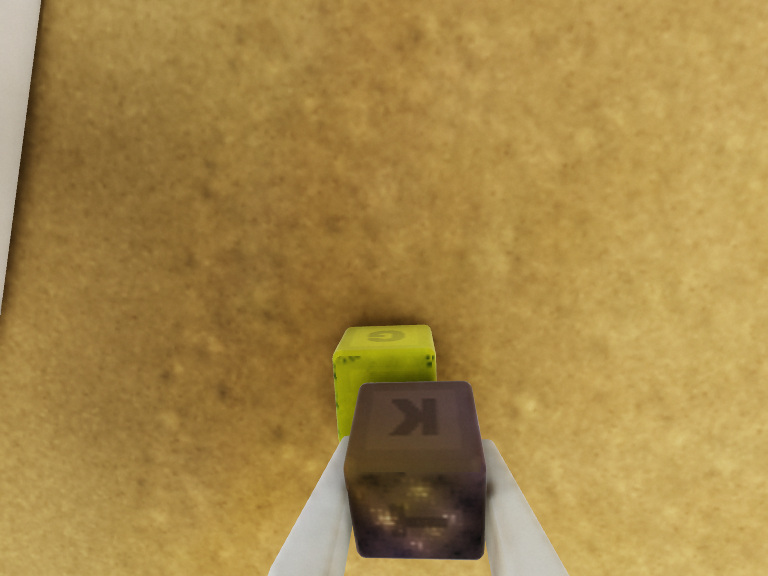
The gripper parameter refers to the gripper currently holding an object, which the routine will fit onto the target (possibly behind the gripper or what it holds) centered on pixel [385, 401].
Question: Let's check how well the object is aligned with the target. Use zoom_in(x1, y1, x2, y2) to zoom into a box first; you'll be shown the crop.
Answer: zoom_in(280, 256, 600, 576)
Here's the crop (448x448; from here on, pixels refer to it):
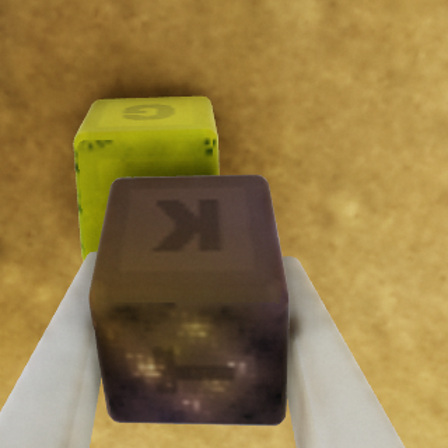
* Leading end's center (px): (191, 231)
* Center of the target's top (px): (147, 203)
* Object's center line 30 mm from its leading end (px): (191, 338)
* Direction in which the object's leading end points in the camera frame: [0.07, -0.42, 0.90]
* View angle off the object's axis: 42.4°
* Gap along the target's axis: 4.7 mm
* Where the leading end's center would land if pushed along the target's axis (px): (191, 222)
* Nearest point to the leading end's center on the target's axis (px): (146, 211)
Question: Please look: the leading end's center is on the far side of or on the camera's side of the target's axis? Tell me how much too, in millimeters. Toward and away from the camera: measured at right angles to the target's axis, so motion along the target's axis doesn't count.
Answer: Far side, 4.7 mm
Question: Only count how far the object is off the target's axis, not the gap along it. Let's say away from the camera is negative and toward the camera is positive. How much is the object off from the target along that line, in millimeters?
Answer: -4.7 mm
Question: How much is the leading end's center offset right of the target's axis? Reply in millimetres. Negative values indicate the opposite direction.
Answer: 11.2
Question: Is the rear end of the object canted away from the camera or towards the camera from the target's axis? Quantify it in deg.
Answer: Away, 14.9°
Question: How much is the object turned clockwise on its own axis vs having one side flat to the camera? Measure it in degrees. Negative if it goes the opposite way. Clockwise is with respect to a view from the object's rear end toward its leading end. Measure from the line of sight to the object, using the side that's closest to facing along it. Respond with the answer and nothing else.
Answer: -2.9
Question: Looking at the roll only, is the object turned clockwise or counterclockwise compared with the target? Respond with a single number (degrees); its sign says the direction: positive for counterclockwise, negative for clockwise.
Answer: 1.0
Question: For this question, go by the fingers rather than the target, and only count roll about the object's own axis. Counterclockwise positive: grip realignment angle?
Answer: -2.8°
